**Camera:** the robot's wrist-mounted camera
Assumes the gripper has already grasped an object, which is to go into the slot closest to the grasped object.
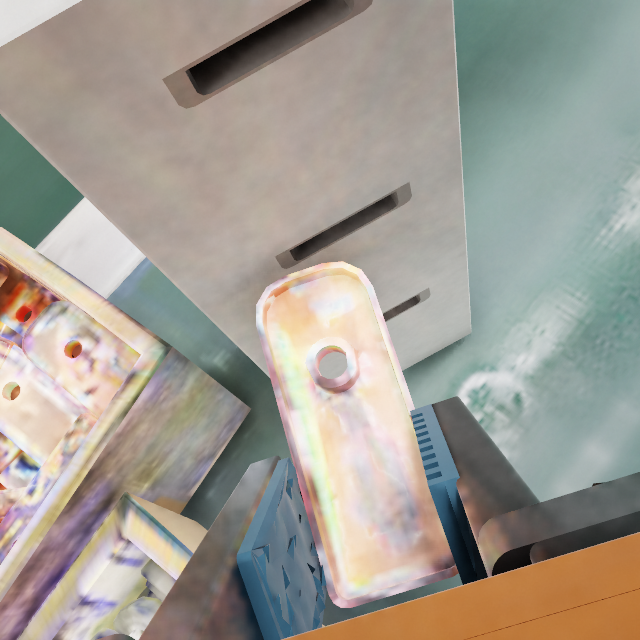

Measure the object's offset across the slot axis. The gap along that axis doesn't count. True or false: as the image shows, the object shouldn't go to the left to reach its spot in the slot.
True
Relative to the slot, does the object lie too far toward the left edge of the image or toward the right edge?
It lies too far toward the left edge.
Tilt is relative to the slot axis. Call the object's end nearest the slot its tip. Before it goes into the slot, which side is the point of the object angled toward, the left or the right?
It's angled toward the right.
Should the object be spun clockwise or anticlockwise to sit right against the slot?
anticlockwise
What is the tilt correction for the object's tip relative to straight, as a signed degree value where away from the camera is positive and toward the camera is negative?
+3°
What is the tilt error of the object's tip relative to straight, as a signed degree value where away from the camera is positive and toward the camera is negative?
-3°
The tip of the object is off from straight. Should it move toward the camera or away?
away
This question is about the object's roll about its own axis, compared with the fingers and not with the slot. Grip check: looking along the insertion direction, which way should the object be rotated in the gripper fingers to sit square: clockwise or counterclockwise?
Counterclockwise
